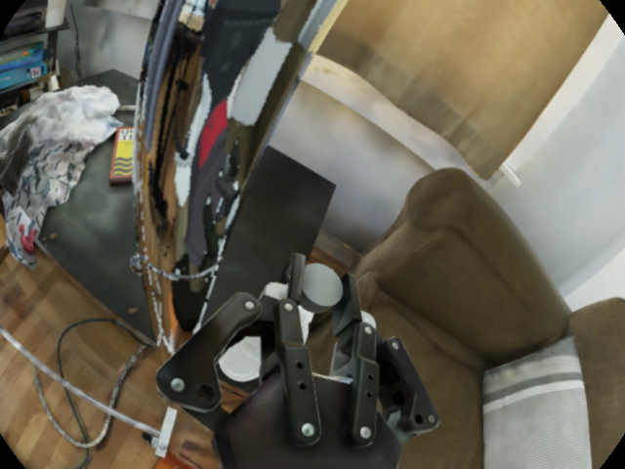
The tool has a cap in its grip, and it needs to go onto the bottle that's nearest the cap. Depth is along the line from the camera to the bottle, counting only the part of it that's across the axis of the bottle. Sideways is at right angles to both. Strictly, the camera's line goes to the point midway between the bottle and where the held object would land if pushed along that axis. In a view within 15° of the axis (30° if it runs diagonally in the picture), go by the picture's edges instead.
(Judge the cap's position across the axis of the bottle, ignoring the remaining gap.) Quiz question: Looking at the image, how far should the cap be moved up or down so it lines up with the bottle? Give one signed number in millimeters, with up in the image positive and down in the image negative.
-1.6 mm
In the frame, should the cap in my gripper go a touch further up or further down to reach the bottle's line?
down
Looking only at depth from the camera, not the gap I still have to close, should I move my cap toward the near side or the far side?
Toward the near side.
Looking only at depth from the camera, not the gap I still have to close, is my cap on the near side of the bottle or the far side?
It's on the far side.
